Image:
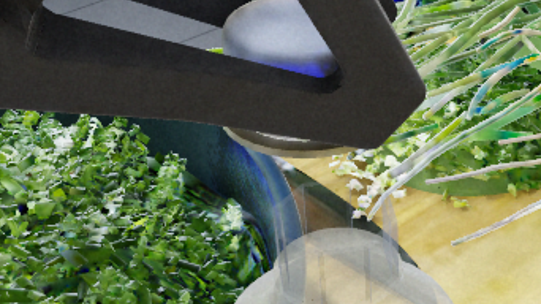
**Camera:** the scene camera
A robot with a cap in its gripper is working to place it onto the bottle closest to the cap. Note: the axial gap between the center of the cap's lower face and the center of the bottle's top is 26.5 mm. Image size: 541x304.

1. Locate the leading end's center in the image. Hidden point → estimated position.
(310, 111)

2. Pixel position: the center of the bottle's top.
(334, 214)

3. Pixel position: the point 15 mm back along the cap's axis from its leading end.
(307, 37)

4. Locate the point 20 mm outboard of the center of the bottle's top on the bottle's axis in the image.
(329, 132)

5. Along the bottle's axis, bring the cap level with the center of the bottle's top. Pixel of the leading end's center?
(318, 224)

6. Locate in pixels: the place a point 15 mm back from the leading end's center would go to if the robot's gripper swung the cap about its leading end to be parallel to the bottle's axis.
(305, 40)

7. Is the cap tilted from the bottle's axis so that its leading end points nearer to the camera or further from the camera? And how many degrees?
nearer, 4°

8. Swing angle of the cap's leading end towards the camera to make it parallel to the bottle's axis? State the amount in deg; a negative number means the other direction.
-4

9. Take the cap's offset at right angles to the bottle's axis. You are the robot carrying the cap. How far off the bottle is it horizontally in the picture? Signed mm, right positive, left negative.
-3.2 mm

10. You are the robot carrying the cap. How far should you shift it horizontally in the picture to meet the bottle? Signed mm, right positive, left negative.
+3.2 mm

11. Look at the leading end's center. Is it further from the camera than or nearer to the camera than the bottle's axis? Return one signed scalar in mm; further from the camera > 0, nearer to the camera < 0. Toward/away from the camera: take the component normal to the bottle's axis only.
-2.6

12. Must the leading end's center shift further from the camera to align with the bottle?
yes
